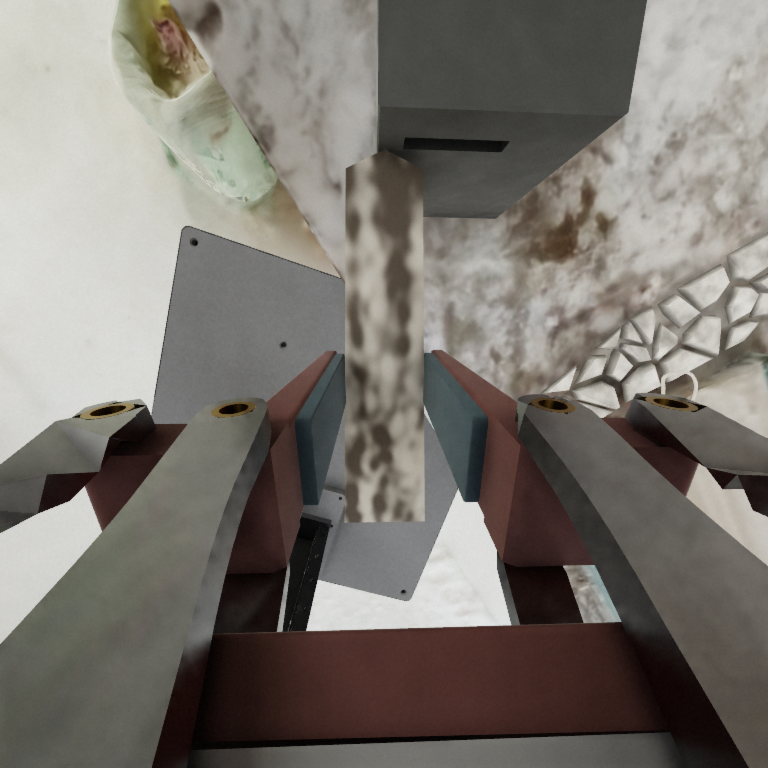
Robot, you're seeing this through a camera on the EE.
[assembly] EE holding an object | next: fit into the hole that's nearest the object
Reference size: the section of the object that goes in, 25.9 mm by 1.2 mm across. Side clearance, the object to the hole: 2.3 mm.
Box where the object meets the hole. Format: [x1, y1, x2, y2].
[200, 80, 600, 480]
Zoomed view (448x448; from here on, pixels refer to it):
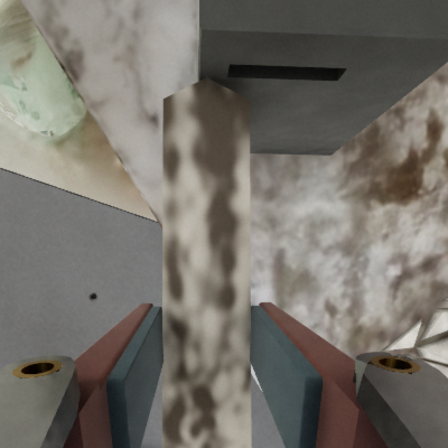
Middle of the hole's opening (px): (285, 73)
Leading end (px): (206, 78)
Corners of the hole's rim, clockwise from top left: (229, 64), (347, 68), (337, 81), (227, 77)
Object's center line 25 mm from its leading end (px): (206, 179)
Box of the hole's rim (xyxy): [227, 64, 347, 81]
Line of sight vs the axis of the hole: 64°
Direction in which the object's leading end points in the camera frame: [0.00, -0.95, -0.30]
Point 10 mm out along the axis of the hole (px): (283, 115)

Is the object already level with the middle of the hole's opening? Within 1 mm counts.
Yes
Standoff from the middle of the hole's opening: 0.02 cm
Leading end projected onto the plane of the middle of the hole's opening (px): (206, 78)
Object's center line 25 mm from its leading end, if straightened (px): (205, 177)

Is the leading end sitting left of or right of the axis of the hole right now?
Left

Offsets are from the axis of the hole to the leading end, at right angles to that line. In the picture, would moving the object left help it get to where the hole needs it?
No

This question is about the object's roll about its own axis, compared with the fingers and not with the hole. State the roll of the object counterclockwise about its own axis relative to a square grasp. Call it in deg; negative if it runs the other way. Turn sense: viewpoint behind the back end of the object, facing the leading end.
0

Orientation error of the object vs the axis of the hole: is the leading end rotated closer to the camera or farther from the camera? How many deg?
5° closer

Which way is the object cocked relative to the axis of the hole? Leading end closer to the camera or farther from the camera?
Closer

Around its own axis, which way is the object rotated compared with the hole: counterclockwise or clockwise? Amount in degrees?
1° counterclockwise
